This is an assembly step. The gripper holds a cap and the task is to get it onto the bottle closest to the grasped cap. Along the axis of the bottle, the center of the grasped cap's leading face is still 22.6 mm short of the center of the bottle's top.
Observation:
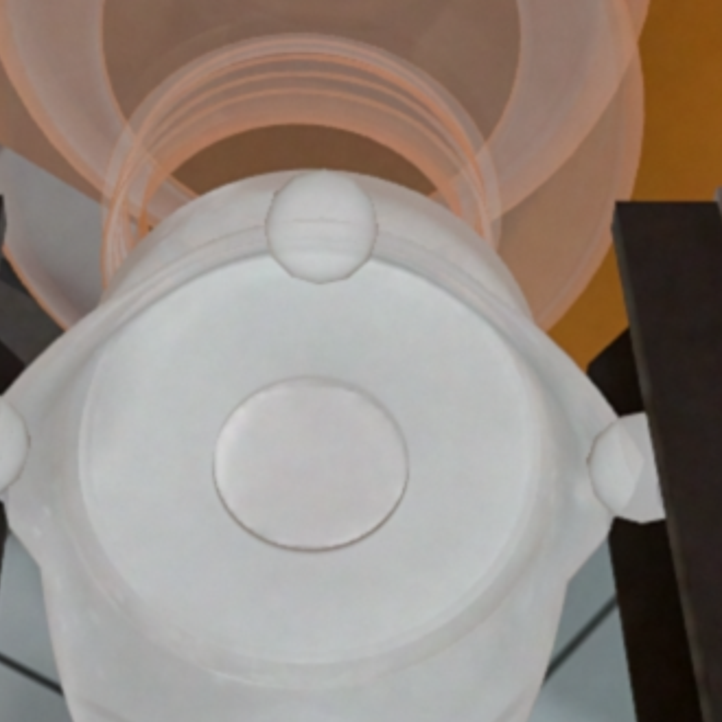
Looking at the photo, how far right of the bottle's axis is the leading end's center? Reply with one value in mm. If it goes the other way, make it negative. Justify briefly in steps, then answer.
Leading end at (314, 388), bottle at (296, 277)
Gap along the axis ≈ 22.6 mm
Pushed straight on, it lands at (319, 260)
Its miss has a component of 21.8 px right
Scale that way ≈ 10.53 px/mm
Offset = 21.8 / 10.53 = 2.1 mm
=> +2.1
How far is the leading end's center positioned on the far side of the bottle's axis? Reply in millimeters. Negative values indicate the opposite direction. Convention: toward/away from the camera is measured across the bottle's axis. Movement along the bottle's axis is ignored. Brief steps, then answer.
Leading end at (314, 388), bottle at (296, 277)
Gap along the axis ≈ 22.6 mm
Pushed straight on, it lands at (319, 260)
Its miss has a component of 18.0 px towards the camera
Scale that way ≈ 9.22 px/mm
Offset = 18.0 / 9.22 = 2.0 mm
=> -2.0
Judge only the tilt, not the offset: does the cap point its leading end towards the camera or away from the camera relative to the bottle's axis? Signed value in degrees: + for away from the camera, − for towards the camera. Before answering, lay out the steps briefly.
If it were straight, the cap would be seen about 32° from end-on
It's seen about 23° from end-on
Its tail end leans 32 - 23 = 9° towards the camera, so its leading end points away from the camera
=> +9
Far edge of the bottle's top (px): (289, 439)
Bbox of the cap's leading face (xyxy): [82, 168, 543, 593]
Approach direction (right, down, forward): [-0.05, -0.44, 0.90]
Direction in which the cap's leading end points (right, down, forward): [-0.05, -0.30, 0.95]
